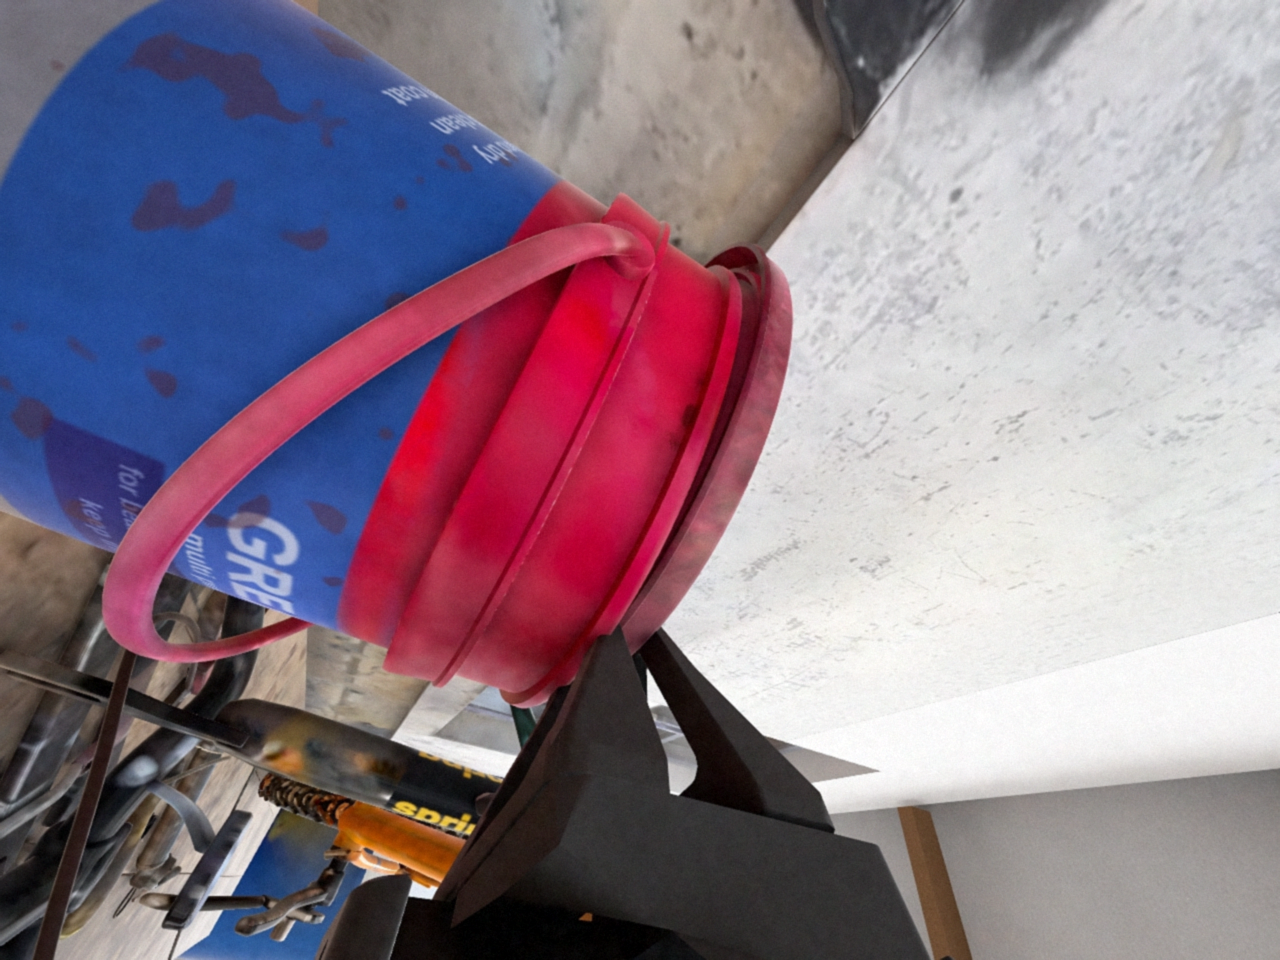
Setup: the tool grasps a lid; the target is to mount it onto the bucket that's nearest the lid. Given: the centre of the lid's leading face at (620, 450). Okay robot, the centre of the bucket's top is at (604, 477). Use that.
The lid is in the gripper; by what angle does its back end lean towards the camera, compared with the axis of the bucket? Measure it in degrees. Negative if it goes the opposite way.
-1
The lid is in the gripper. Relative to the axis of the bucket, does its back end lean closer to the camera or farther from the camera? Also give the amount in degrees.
1° farther
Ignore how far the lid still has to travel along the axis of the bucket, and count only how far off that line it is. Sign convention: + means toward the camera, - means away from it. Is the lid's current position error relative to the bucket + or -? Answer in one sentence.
The error is -.
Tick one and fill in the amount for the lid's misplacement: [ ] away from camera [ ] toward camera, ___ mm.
Away from camera, 12.6 mm
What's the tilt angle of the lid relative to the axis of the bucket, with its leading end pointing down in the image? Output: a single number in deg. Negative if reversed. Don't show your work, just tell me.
+1
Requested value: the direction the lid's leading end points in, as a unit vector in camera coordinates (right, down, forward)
[-0.86, -0.41, -0.30]
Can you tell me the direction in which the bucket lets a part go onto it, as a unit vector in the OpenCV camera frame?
[-0.86, -0.43, -0.29]
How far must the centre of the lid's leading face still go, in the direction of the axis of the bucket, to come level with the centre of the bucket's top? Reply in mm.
3.5 mm
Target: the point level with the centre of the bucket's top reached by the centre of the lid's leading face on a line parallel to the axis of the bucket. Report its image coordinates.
(614, 447)
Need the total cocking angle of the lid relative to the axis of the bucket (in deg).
1
